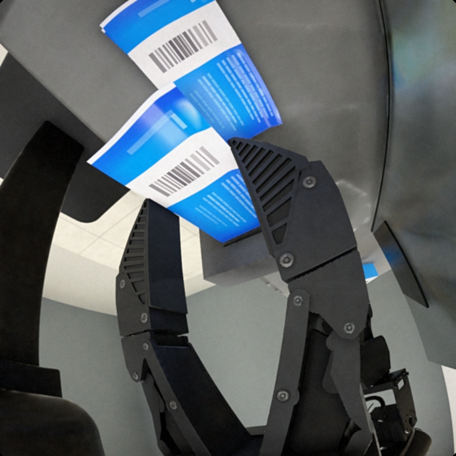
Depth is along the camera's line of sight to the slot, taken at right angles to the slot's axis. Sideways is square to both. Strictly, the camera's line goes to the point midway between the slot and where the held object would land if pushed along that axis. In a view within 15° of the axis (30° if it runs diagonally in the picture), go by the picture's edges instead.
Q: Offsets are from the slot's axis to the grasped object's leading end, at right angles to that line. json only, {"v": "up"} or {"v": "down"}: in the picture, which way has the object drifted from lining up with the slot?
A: {"v": "up"}

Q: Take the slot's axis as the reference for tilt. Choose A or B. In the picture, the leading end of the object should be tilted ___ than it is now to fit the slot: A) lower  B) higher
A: A
